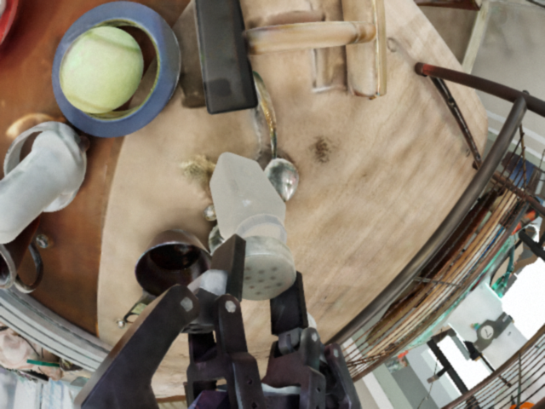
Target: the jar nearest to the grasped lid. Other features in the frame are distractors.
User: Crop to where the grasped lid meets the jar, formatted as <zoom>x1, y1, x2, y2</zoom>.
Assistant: <zoom>170, 190, 300, 320</zoom>
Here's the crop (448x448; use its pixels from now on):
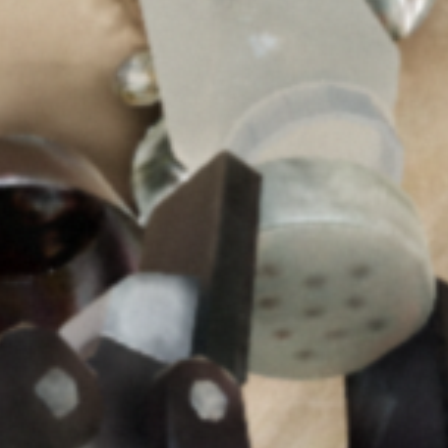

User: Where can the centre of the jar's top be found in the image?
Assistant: (320, 183)

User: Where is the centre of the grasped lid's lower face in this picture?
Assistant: (303, 241)

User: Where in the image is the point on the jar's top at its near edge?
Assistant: (296, 119)

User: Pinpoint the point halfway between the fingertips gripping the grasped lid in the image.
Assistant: (309, 242)

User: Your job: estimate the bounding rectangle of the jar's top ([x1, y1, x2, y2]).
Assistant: [233, 111, 404, 247]

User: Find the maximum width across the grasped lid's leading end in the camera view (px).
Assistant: 239 px

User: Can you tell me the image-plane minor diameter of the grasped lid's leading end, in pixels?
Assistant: 161 px

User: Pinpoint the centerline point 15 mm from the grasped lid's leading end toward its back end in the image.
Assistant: (309, 307)

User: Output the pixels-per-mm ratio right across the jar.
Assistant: 5.1

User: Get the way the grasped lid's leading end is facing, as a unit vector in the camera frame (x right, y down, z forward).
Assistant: [-0.10, -0.55, 0.83]

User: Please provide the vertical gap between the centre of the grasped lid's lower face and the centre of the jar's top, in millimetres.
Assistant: 21 mm

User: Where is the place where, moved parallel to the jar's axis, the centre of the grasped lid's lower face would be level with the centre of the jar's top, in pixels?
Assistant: (274, 165)

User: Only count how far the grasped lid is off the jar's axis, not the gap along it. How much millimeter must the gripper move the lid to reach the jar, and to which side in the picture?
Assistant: 7 mm to the right

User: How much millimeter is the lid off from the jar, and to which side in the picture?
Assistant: 7 mm to the left

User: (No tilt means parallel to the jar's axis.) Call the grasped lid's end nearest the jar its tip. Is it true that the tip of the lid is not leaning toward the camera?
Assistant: Yes

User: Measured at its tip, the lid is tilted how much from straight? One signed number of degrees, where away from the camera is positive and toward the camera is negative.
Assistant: +4°

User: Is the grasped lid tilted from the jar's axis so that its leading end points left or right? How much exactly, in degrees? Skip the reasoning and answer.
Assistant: right, 12 degrees

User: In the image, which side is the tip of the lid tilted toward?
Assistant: Right

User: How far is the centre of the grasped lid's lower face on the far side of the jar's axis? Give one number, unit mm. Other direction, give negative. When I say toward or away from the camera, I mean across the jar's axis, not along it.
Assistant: -9

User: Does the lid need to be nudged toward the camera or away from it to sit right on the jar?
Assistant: Away from it
